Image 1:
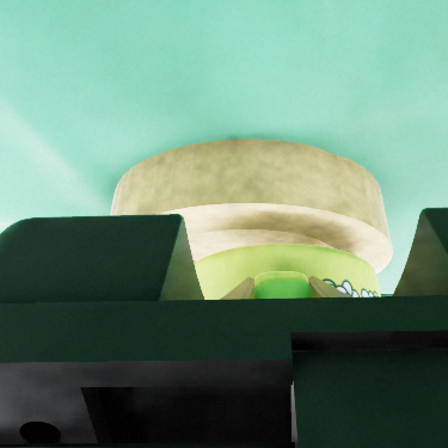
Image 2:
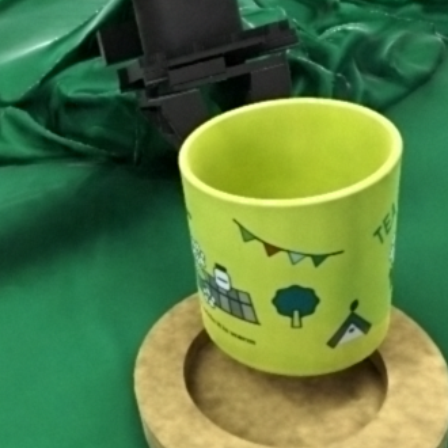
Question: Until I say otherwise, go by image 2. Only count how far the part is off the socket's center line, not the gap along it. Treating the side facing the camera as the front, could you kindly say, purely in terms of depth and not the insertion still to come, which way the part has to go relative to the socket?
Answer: Toward the front
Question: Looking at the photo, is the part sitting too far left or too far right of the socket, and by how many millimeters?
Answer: Too far right, 6.5 mm
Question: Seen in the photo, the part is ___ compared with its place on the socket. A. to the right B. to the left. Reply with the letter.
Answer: A
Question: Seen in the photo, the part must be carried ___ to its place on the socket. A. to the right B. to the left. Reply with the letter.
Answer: B
